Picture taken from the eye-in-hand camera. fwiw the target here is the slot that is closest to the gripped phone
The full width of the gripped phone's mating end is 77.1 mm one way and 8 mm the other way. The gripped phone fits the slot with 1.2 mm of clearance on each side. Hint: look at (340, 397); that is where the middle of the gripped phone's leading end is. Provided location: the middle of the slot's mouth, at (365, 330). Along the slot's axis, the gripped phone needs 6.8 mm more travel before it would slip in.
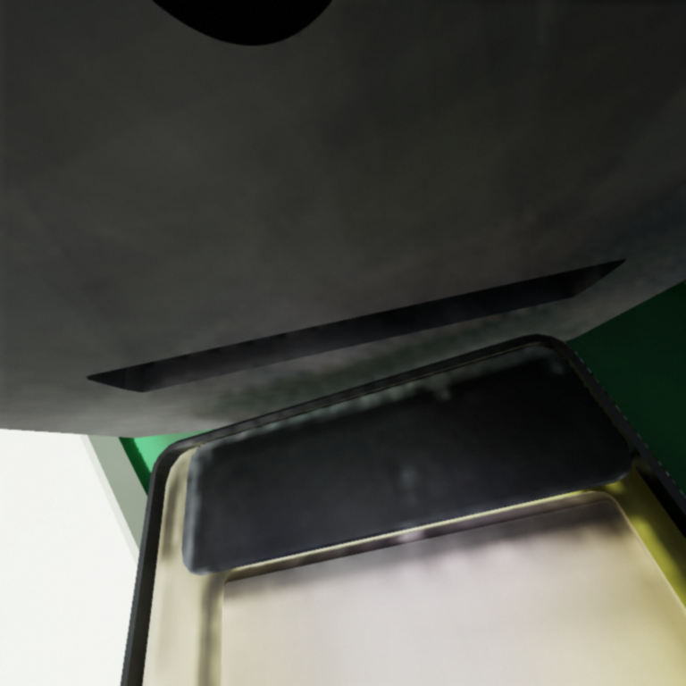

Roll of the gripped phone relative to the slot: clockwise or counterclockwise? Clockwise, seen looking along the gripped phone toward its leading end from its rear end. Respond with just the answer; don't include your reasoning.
Counterclockwise
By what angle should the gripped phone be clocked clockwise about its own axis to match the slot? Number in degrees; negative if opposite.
+11
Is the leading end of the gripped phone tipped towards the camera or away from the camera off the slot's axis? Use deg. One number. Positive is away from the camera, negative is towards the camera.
+7
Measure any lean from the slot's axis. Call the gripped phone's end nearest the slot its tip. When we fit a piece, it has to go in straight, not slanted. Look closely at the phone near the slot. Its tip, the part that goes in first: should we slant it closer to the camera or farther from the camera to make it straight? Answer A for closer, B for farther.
A
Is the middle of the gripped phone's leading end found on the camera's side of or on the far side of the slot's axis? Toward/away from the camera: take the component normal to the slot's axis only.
Far side
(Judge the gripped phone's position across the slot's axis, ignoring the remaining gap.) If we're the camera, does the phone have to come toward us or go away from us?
toward us
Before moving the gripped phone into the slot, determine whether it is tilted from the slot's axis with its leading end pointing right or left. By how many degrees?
Left, 1°
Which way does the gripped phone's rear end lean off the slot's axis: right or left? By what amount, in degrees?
Right, 1°
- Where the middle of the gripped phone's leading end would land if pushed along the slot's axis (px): (333, 364)
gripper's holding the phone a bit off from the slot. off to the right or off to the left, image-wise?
to the left
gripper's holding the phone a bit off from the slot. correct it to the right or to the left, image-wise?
to the right
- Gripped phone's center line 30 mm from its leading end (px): (384, 606)
